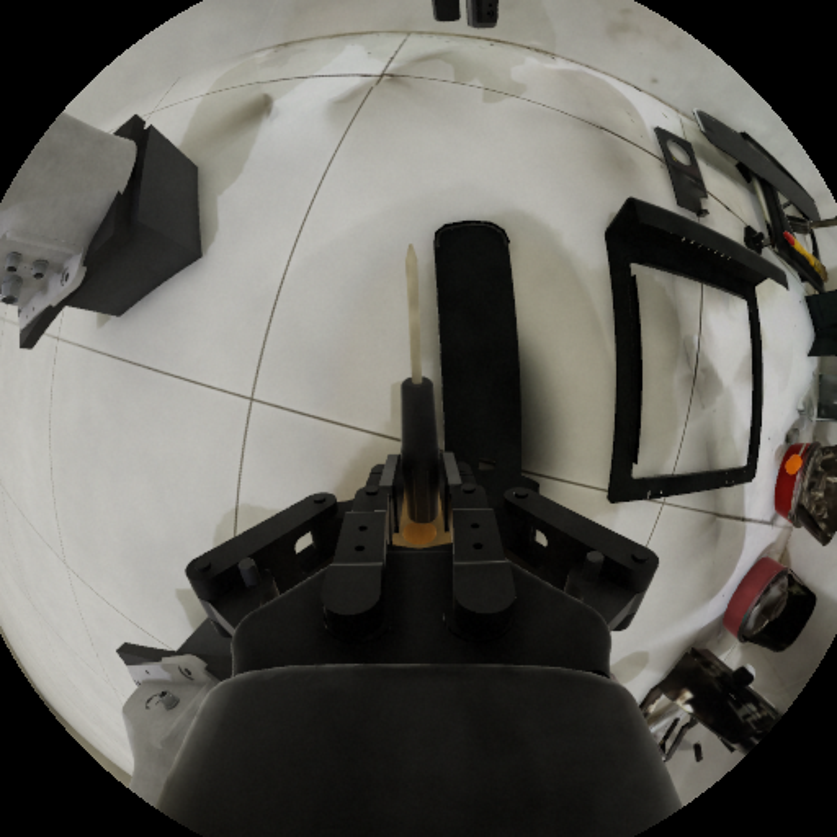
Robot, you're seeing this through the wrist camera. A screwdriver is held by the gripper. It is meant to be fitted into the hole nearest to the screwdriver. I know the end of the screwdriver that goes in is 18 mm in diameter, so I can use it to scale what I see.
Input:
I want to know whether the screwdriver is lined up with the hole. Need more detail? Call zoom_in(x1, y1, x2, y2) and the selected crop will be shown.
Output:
zoom_in(300, 400, 510, 610)
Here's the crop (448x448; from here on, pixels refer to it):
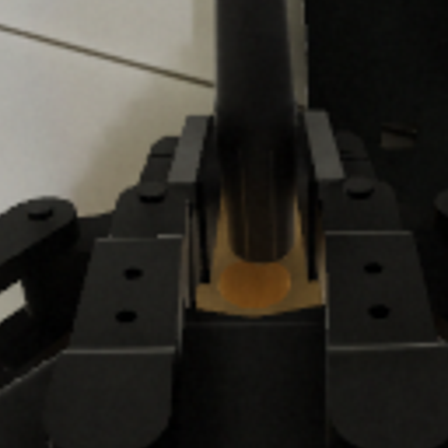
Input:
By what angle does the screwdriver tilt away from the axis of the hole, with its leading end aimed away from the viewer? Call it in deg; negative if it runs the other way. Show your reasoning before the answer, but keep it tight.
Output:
Leading end at (261, 244)
50 mm back along its center line: (254, 93)
If it were straight, that would be at (254, 76)
The difference has a component of 15.2 px toward the viewer
At about 2.29 px/mm, that's 15.2 / 2.29 = 6.6 mm
Its rear end leans asin(6.6 / 50) = 8° that way, so its leading end points away from the viewer
Final answer: +8
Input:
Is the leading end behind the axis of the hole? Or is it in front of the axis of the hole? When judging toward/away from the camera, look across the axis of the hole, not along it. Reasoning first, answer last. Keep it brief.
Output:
Leading end at (261, 244), hole at (254, 282)
Gap along the axis ≈ 7.9 mm
Pushed straight in, it lands at (262, 265)
Its miss has a component of 16.7 px away from the viewer
Scale that way ≈ 2.65 px/mm
Offset = 16.7 / 2.65 = 6.3 mm
Final answer: Behind
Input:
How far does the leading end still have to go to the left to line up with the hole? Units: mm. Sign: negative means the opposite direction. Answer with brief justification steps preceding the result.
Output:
Leading end at (261, 244), hole at (254, 282)
Gap along the axis ≈ 7.9 mm
Pushed straight in, it lands at (262, 265)
Its miss has a component of 8.7 px to the right
Scale that way ≈ 3.8 px/mm
Offset = 8.7 / 3.8 = 2.3 mm
Final answer: +2.3
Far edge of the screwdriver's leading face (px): (260, 220)
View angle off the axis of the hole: 44°
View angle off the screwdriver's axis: 39°
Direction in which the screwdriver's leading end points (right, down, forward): [0.04, 0.83, 0.55]
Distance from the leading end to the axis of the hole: 6.7 mm
